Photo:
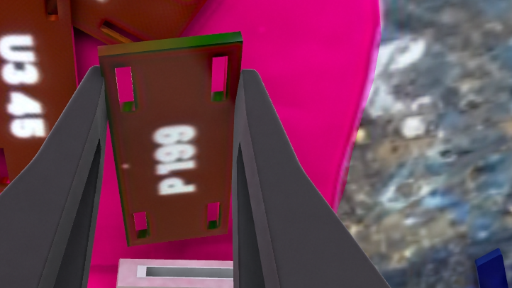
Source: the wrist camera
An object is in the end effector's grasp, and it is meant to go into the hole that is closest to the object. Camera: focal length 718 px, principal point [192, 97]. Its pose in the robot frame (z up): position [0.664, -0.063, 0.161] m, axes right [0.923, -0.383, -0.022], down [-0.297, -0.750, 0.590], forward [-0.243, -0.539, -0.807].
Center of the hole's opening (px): [194, 272]
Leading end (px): [177, 236]
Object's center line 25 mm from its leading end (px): [175, 189]
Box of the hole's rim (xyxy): [145, 266, 243, 278]
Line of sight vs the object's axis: 27.7 degrees
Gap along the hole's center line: 18 mm
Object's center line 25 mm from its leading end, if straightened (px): [175, 184]
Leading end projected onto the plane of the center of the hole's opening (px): [178, 267]
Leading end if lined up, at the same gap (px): [194, 241]
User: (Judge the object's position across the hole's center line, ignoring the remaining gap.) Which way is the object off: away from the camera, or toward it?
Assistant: away
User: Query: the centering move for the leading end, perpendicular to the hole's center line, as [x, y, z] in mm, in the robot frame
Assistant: [4.4, -2.1, 1.5]
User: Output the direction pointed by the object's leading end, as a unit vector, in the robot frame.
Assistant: [-0.38, -0.89, -0.26]
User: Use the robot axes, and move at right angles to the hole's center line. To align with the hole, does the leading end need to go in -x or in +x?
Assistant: +x
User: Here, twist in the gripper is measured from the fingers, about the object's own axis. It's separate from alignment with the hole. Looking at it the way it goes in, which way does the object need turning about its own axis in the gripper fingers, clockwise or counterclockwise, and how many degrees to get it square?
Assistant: 10.1° clockwise
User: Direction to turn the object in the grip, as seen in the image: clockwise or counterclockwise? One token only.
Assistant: clockwise
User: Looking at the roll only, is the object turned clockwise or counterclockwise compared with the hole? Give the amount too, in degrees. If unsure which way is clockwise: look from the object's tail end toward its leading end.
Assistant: 9.8 degrees counterclockwise
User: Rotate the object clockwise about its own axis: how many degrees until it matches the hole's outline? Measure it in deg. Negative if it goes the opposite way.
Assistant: 9.8
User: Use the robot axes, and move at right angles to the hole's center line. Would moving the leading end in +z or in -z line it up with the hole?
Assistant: +z
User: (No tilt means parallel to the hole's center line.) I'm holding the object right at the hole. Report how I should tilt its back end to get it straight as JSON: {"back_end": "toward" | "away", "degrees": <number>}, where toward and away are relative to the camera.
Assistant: {"back_end": "away", "degrees": 3.7}
